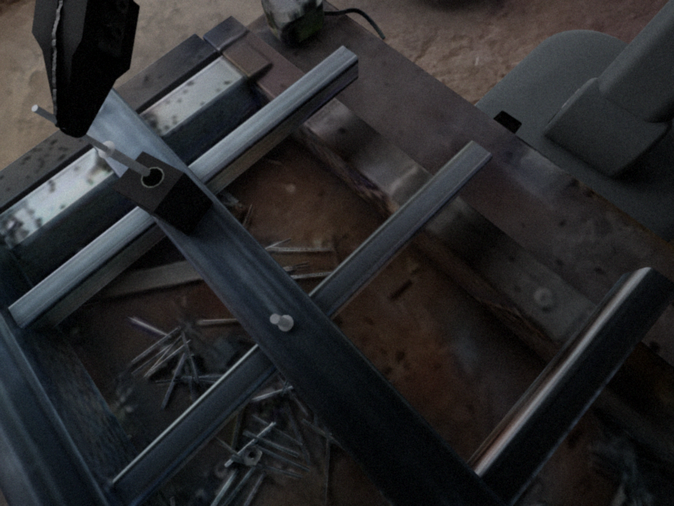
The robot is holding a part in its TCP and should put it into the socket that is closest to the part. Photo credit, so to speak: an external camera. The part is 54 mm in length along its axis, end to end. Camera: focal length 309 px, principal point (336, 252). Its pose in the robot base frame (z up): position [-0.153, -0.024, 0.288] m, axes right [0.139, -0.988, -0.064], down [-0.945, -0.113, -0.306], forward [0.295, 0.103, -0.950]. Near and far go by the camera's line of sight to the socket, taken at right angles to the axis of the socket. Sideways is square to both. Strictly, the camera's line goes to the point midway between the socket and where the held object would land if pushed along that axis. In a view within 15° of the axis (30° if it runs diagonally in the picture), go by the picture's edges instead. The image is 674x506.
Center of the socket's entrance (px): (152, 177)
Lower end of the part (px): (146, 172)
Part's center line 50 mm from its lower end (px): (46, 115)
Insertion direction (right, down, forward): [0.06, 0.31, 0.95]
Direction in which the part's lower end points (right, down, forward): [0.17, 0.19, 0.97]

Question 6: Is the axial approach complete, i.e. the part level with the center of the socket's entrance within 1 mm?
Yes
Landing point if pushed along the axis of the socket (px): (147, 173)

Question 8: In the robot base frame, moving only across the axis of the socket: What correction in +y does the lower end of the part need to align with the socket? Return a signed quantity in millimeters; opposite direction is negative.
-4

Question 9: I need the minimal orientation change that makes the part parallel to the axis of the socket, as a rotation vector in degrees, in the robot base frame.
[5, 7, 0]

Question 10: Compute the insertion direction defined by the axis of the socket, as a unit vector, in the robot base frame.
[0.00, 0.00, -1.00]

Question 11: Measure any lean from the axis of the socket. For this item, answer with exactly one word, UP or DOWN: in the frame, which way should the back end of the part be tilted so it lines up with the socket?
UP

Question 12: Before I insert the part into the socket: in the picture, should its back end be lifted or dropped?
Lifted

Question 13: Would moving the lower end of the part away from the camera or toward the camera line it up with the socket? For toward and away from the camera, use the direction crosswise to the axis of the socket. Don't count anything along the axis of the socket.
Toward

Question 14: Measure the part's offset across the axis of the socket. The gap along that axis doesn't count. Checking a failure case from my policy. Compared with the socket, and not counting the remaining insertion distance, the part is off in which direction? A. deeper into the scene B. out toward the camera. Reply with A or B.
A

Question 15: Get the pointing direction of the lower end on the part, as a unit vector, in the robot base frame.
[0.13, -0.09, -0.99]
